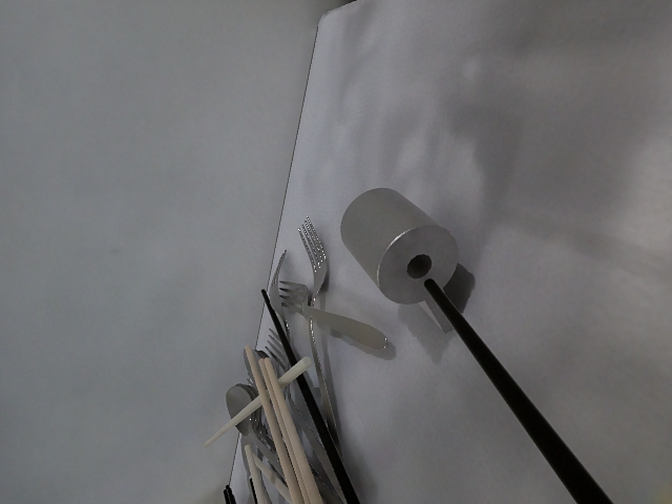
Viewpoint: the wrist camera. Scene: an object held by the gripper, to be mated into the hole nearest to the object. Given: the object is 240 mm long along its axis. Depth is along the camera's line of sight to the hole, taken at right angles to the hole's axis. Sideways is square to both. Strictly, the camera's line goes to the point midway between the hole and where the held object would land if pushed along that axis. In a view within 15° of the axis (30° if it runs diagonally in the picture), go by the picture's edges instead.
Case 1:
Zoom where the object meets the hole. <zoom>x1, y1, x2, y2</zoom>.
<zoom>370, 230, 480, 340</zoom>
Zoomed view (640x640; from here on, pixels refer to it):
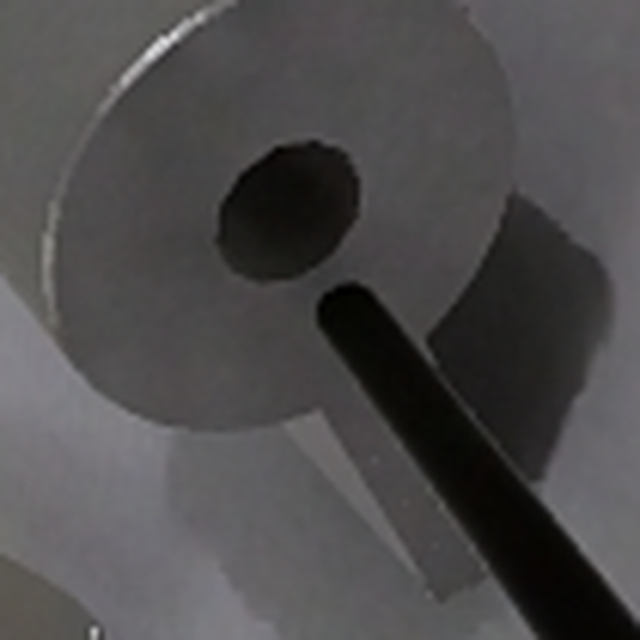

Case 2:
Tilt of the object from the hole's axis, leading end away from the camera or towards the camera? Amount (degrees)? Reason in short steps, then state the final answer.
If it were straight, the object would be seen about 45° from end-on
It's seen about 38° from end-on
Its rear end leans 45 - 38 = 7° towards the camera, so its leading end points away from the camera
So: Away, 7°

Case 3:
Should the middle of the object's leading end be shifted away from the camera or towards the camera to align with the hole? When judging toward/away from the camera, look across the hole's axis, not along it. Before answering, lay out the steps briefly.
Leading end at [341, 305], hole at [289, 213]
Gap along the axis ≈ 2.7 mm
Pushed straight in, it lands at [322, 285]
Its miss has a component of 75.2 px away from the camera
Scale that way ≈ 10.86 px/mm
Offset = 75.2 / 10.86 = 6.9 mm
So: Towards

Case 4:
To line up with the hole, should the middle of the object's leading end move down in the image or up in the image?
Up
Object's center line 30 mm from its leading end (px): [535, 562]
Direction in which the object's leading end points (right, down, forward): [-0.19, -0.43, 0.88]
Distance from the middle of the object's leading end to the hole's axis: 7.2 mm
